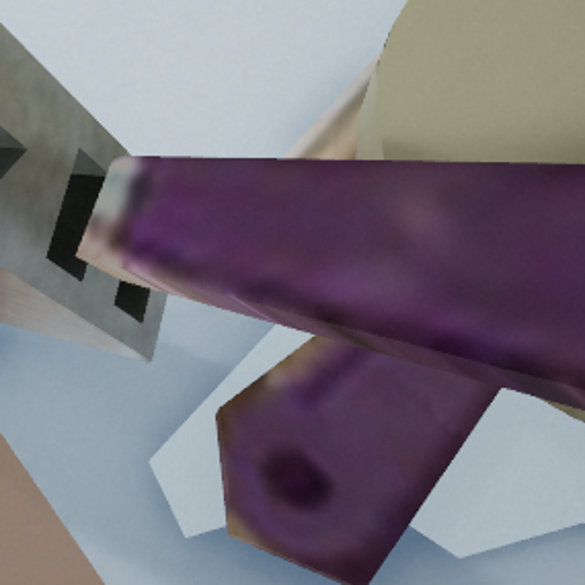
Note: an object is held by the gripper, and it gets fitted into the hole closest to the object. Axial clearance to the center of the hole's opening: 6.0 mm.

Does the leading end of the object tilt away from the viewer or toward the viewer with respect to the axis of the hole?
away

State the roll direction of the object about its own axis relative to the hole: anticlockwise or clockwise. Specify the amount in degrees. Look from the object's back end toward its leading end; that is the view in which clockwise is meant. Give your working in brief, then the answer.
Across its leading end, its midline runs from [98, 268] to [130, 169]
Matched to the hole, that would run from [97, 268] to [131, 169]
So it's rolled about 2° anticlockwise
So: 2 deg anticlockwise
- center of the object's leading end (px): [114, 218]
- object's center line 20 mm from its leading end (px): [257, 239]
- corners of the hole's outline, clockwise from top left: [79, 146], [111, 177], [82, 282], [45, 257]
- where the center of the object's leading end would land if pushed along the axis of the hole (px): [74, 212]
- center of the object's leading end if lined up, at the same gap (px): [120, 220]
